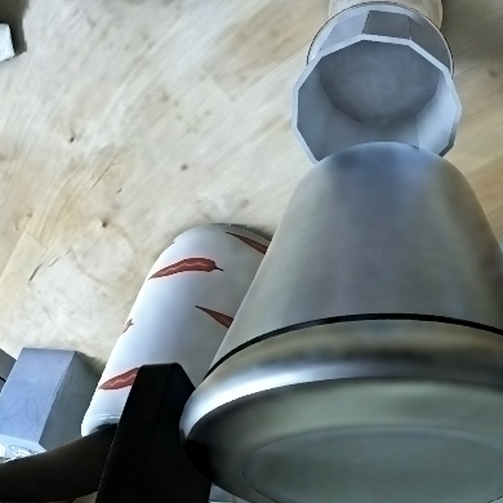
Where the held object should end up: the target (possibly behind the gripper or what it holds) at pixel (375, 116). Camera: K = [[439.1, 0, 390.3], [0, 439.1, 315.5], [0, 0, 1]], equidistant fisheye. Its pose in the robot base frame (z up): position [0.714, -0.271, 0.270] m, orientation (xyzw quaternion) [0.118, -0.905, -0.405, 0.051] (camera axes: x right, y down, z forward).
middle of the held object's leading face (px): (383, 228)
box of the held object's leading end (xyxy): [286, 141, 480, 295]
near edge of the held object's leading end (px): (389, 140)
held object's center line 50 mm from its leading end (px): (385, 414)
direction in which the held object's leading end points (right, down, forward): [-0.02, -0.76, 0.65]
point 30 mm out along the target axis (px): (370, 175)
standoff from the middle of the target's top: 16 mm
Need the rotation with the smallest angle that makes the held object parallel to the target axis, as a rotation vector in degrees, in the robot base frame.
[1, 2, 0]
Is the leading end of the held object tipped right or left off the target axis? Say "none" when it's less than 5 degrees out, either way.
none
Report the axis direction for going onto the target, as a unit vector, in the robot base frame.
[0.00, 0.00, -1.00]
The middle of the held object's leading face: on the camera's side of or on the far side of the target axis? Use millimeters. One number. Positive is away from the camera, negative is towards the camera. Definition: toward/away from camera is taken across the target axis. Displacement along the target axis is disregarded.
23
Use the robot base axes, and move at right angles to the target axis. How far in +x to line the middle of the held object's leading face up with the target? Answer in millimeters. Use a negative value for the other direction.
8
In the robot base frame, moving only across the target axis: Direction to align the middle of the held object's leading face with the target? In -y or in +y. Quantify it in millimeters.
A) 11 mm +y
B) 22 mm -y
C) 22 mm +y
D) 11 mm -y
B
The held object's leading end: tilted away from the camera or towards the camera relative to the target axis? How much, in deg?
towards, 1 degree
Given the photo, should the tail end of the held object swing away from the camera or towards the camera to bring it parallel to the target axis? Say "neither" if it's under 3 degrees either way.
neither
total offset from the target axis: 23 mm
